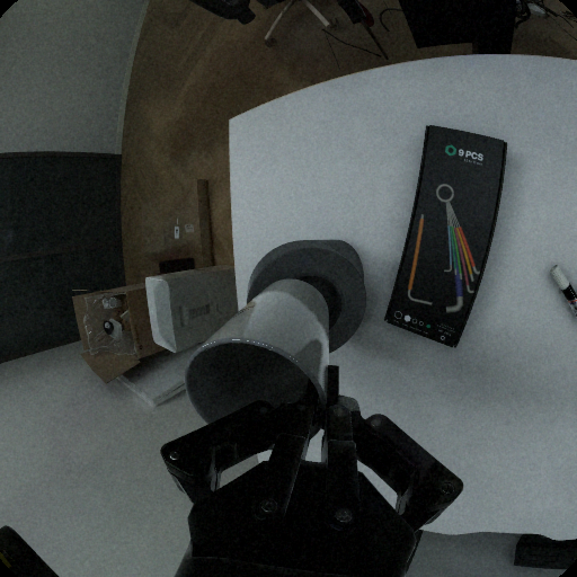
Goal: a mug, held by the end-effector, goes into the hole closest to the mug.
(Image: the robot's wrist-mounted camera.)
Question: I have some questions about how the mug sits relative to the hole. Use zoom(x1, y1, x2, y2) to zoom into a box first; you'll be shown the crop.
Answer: zoom(140, 170, 400, 430)
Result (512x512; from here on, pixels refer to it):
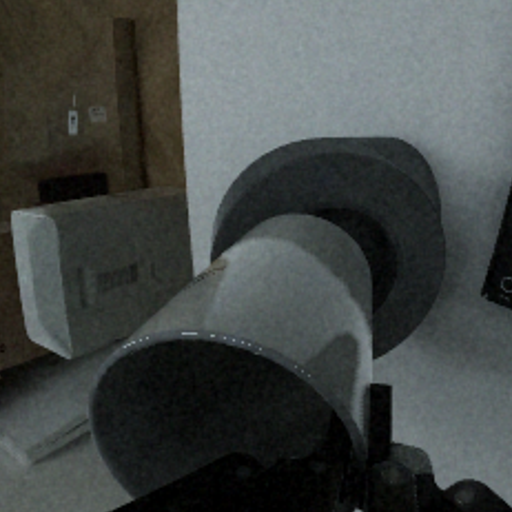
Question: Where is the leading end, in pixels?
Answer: (299, 282)
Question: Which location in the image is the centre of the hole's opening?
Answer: (332, 272)
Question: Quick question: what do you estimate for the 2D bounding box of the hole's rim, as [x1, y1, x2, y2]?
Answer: [264, 208, 397, 330]
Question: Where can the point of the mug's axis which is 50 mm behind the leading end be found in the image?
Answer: (277, 332)
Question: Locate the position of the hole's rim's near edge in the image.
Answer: (310, 212)
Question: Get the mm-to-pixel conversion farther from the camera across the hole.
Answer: 1.7
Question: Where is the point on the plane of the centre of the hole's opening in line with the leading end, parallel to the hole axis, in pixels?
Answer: (293, 262)
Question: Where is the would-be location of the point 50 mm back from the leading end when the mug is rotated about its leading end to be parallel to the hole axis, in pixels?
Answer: (315, 336)
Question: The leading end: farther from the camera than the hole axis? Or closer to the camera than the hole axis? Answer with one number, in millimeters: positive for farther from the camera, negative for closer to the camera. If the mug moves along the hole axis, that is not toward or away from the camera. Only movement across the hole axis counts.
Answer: -13.8
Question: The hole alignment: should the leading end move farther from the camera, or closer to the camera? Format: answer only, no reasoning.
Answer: Farther
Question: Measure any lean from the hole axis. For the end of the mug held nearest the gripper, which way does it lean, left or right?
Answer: left
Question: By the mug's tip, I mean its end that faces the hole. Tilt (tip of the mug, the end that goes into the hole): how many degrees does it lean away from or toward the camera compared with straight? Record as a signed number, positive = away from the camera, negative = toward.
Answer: 8°
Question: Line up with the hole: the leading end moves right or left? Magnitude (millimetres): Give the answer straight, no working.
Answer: Right, 17.4 mm
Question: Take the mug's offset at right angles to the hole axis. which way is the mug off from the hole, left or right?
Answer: left
